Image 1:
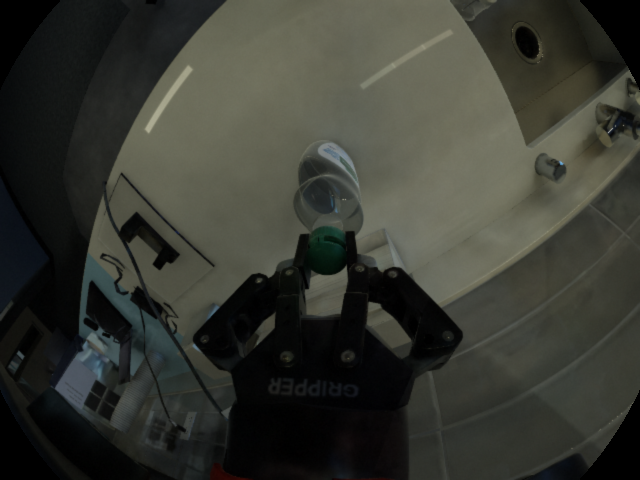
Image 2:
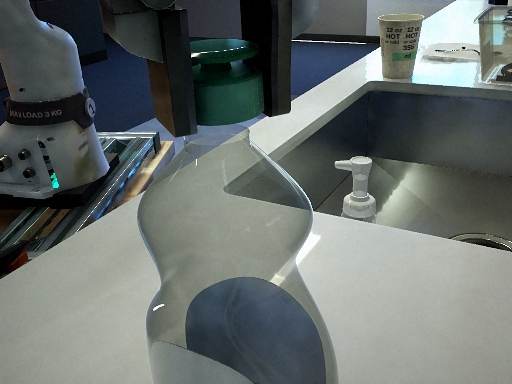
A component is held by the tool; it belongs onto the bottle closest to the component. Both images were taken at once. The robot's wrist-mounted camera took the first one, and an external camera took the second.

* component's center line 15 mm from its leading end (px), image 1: (326, 255)
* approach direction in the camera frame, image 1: [0.06, -0.54, 0.84]

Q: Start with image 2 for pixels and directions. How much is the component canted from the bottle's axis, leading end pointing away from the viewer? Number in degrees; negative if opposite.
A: 1
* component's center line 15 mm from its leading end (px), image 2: (215, 66)
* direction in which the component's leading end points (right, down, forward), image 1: [0.06, -0.55, 0.83]
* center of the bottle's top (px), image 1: (328, 227)
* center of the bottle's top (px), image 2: (217, 144)
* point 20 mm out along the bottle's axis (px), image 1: (327, 241)
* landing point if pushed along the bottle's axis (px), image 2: (223, 149)
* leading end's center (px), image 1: (327, 242)
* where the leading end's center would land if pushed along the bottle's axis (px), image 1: (328, 233)

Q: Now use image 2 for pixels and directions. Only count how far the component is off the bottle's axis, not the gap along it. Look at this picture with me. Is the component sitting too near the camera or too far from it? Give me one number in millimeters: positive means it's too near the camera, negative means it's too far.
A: +5 mm

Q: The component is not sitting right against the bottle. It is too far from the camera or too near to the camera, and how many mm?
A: Too near to the camera, by 5 mm.
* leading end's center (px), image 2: (219, 111)

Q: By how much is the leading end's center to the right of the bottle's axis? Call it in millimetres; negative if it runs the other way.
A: 2

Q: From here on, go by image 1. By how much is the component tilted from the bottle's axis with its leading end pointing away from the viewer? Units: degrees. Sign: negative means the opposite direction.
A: -1
